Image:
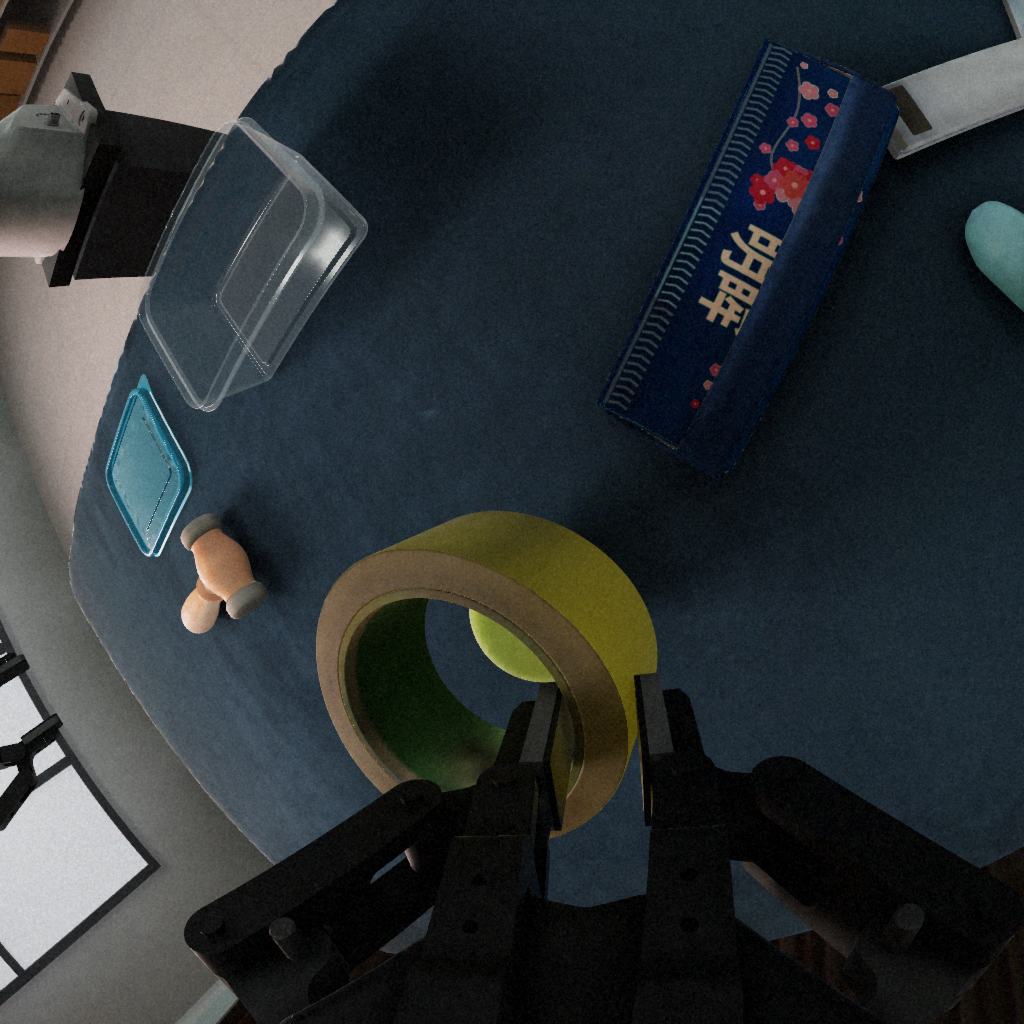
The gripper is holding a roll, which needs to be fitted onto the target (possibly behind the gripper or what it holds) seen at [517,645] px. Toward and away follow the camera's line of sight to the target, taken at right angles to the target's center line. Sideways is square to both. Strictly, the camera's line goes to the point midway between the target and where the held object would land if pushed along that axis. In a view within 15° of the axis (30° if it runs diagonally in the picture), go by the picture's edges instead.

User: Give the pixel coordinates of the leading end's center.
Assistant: [513, 649]

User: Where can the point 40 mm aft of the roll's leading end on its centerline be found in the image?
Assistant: [462, 705]

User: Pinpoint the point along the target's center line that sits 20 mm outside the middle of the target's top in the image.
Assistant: [496, 674]

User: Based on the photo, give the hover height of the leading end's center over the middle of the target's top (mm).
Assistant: 8 mm

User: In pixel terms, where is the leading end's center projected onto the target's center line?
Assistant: [509, 655]

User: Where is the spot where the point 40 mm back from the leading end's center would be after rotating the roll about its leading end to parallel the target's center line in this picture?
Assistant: [464, 716]

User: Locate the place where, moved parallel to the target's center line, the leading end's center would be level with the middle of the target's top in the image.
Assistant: [521, 639]

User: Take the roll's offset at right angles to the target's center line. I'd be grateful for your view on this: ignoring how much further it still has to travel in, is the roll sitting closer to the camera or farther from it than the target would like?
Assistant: closer

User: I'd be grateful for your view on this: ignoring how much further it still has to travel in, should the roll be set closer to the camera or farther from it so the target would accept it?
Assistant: farther

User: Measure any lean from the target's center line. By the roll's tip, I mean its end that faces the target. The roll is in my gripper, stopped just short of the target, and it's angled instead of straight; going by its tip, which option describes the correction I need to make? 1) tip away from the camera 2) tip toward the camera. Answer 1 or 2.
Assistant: 2

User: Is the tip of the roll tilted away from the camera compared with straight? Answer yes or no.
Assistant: yes

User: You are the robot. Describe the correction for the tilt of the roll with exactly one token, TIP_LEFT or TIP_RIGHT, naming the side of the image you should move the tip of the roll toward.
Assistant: TIP_LEFT
